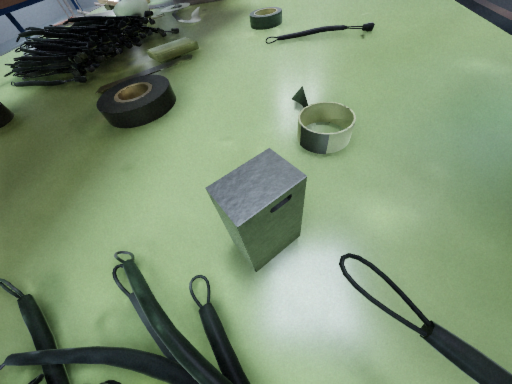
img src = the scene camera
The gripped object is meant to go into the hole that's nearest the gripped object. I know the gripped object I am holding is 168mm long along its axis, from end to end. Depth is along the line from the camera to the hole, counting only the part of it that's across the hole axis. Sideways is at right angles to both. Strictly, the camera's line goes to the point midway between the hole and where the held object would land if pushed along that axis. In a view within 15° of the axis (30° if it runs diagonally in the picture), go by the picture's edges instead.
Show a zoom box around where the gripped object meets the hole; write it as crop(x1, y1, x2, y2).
crop(210, 84, 510, 384)
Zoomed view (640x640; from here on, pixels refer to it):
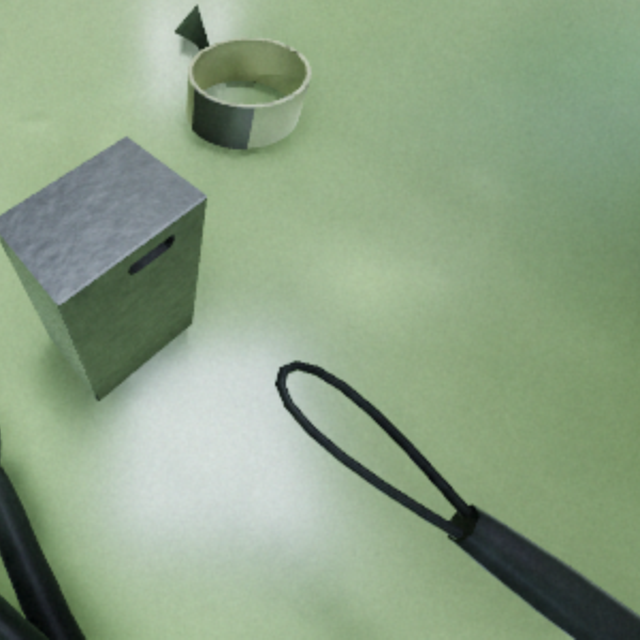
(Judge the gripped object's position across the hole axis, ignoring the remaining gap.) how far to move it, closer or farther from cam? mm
farther, 4.0 mm
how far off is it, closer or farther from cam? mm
closer, 4.0 mm
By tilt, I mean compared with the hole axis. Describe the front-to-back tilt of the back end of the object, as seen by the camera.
Leaning away from the camera
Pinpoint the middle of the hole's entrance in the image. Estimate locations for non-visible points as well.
(152, 255)
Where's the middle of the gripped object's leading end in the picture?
(279, 367)
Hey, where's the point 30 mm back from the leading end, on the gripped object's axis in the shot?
(502, 553)
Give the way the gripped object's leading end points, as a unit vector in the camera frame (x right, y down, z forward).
[-0.70, -0.59, 0.40]
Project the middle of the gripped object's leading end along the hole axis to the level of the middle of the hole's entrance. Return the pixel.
(147, 246)
